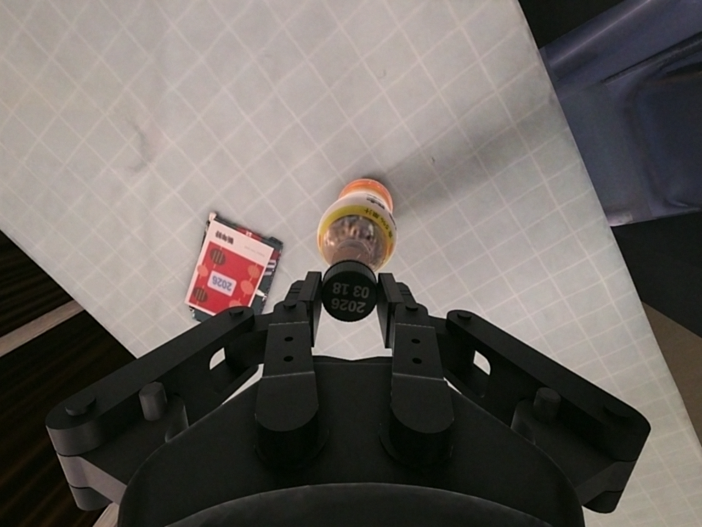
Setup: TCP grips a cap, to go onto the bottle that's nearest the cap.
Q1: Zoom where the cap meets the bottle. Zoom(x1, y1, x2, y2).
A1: zoom(300, 200, 420, 320)
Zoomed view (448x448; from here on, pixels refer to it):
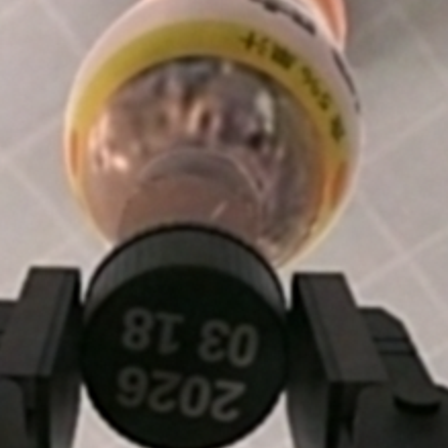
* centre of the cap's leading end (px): (184, 317)
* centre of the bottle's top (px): (186, 244)
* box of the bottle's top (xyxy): [116, 178, 256, 307]
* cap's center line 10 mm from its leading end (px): (185, 345)
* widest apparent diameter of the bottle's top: 141 px
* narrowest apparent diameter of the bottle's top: 129 px
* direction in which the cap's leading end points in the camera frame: [-0.01, -0.33, 0.94]
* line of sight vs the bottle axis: 23°
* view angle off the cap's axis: 23°
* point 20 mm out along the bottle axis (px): (174, 291)
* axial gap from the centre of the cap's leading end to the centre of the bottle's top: 0.0336 m
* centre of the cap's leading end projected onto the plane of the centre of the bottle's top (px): (202, 233)
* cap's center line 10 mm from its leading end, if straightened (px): (178, 348)
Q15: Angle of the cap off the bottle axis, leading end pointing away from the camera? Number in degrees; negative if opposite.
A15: 4
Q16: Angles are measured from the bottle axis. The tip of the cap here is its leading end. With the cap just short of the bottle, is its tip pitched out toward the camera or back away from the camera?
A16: Back away from the camera
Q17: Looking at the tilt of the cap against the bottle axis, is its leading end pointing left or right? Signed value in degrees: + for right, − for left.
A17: -5
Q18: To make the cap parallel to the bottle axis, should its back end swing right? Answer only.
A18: no
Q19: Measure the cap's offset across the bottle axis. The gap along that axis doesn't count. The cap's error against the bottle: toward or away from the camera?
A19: Toward
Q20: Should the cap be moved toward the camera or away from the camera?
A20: away from the camera
